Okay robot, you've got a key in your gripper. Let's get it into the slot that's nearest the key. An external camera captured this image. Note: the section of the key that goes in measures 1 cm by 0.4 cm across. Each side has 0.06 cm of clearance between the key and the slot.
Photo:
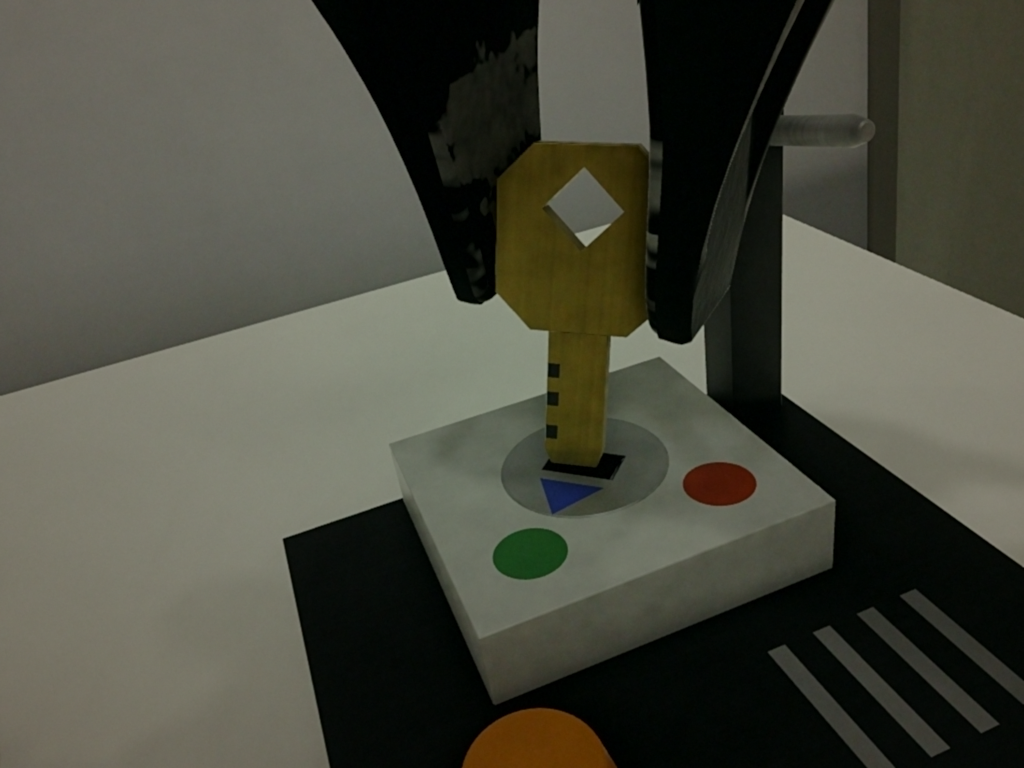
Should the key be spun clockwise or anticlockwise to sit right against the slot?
clockwise
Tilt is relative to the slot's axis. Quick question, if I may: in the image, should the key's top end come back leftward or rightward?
It should come back 9.4° leftward.
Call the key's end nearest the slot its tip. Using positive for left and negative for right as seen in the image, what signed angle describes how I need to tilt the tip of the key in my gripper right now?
-9.4°
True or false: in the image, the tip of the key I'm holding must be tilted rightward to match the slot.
True
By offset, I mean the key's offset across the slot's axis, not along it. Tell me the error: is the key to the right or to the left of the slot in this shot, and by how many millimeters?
To the left, 2 millimeters
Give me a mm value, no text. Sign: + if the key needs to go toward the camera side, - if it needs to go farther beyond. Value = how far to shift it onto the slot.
-2
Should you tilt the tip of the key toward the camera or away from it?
away
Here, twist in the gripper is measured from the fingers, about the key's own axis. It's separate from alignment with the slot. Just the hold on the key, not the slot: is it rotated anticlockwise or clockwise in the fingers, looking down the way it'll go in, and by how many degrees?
Anticlockwise, 14.6°
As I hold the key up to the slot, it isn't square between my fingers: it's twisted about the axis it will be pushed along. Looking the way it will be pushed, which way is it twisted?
Counterclockwise
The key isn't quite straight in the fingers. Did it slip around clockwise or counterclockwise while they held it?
It slipped around counterclockwise, 14.6 degrees.
